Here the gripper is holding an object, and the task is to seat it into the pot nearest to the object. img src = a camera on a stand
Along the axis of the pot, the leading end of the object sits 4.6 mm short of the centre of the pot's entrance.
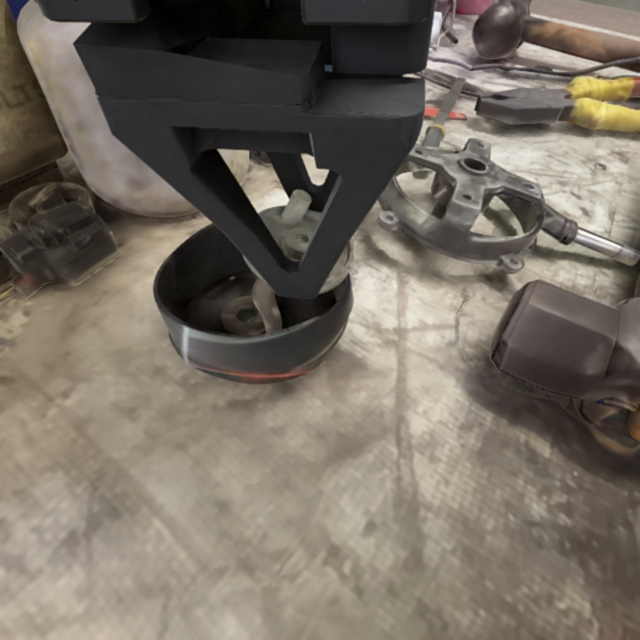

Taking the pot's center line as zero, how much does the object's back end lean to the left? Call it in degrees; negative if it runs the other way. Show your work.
Lower end at [298, 253]
10 mm back along its center line: [302, 233]
If it were straight, that would be at [298, 232]
The difference has a component of 4.1 px to the right
At about 2.67 px/mm, that's 4.1 / 2.67 = 1.5 mm
Its back end leans asin(1.5 / 10) = 9° that way, so its lower end points to the left
=> -9

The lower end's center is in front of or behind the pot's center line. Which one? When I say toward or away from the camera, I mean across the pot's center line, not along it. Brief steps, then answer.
Lower end at [298, 253], pot at [254, 271]
Gap along the axis ≈ 4.6 mm
Pushed straight in, it lands at [298, 262]
Its miss has a component of 7.8 px away from the viewer
Scale that way ≈ 1.71 px/mm
Offset = 7.8 / 1.71 = 4.6 mm
=> Behind

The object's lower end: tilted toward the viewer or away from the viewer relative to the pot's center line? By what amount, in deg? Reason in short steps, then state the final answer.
Lower end at [298, 253]
10 mm back along its center line: [302, 233]
If it were straight, that would be at [298, 232]
The difference has a component of 1.1 px toward the viewer
At about 1.67 px/mm, that's 1.1 / 1.67 = 0.7 mm
Its back end leans asin(0.7 / 10) = 4° that way, so its lower end points away from the viewer
=> Away, 4°

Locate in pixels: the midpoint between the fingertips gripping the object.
[308, 255]

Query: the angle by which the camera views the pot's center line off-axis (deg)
48°
